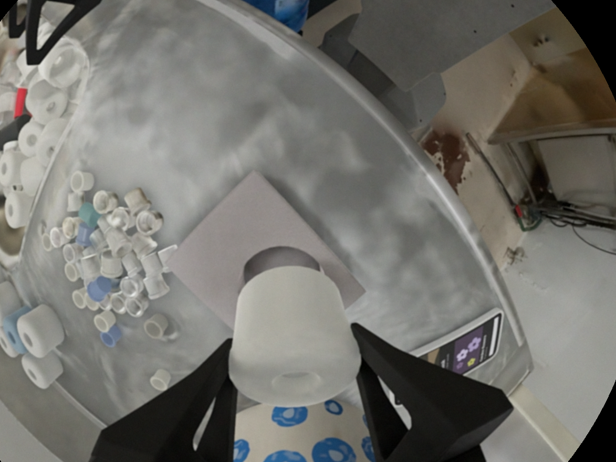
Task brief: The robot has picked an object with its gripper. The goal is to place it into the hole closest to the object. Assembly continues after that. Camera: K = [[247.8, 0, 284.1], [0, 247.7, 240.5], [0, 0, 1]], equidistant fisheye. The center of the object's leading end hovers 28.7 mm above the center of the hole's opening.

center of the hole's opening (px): [282, 289]
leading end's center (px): [289, 309]
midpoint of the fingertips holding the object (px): [292, 341]
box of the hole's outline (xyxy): [237, 245, 327, 328]
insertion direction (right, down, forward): [-0.01, -0.20, 0.98]
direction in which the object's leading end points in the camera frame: [-0.04, -0.45, 0.89]
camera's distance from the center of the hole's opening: 16.4 cm
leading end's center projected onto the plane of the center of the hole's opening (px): [288, 289]
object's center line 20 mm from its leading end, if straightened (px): [291, 328]

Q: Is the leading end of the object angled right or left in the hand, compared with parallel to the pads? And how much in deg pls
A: 0.2 degrees left

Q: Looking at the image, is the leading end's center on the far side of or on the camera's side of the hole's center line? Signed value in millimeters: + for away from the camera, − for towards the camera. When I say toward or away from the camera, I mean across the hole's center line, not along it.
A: 0

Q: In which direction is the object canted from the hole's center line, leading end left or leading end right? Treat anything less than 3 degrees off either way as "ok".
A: ok

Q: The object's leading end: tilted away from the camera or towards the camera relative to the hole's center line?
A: towards

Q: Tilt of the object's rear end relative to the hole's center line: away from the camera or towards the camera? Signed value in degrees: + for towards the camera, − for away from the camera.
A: -15.4

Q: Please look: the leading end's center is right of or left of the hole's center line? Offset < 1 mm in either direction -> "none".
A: right

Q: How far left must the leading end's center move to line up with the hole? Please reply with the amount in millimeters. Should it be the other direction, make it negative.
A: 4
